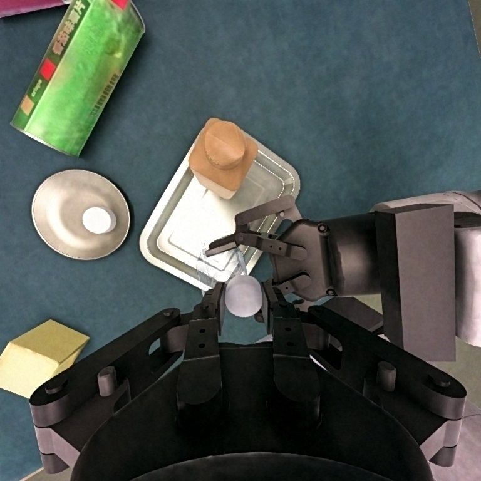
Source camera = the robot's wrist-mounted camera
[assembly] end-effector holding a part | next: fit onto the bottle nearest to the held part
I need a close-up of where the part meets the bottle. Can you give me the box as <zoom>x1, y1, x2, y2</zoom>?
<zoom>190, 230, 310, 350</zoom>
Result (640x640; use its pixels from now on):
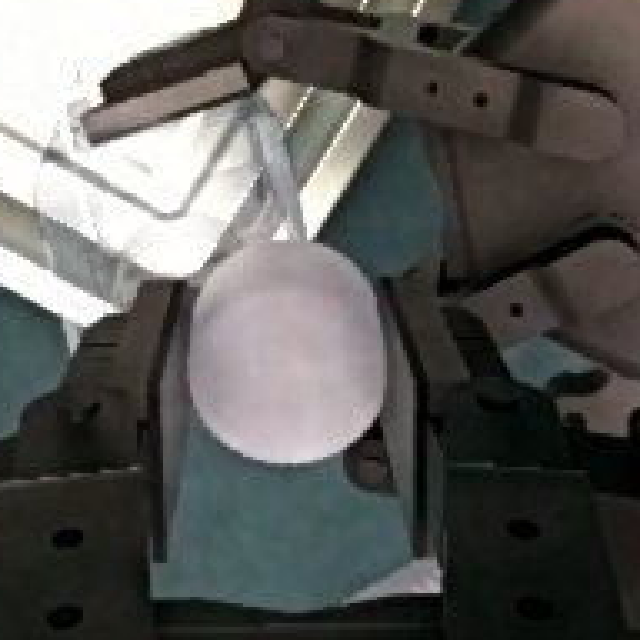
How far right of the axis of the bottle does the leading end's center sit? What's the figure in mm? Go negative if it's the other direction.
14.6
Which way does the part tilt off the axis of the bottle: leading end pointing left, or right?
Right
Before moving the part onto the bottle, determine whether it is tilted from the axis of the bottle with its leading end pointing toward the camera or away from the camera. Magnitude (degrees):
Toward, 3 deg
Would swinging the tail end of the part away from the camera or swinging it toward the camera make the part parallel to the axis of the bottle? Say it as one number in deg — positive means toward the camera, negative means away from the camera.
3
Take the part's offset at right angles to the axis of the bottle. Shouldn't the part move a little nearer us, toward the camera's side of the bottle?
Yes
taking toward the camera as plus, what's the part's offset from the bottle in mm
-3.8 mm
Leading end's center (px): (286, 325)
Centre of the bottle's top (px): (183, 273)
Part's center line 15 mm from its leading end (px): (288, 375)
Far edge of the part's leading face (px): (304, 409)
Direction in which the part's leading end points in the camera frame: [-0.01, -0.21, 0.98]
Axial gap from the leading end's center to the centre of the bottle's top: 23.1 mm
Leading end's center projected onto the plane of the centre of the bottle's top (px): (269, 273)
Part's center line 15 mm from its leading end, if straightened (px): (300, 367)
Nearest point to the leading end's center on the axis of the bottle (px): (189, 325)
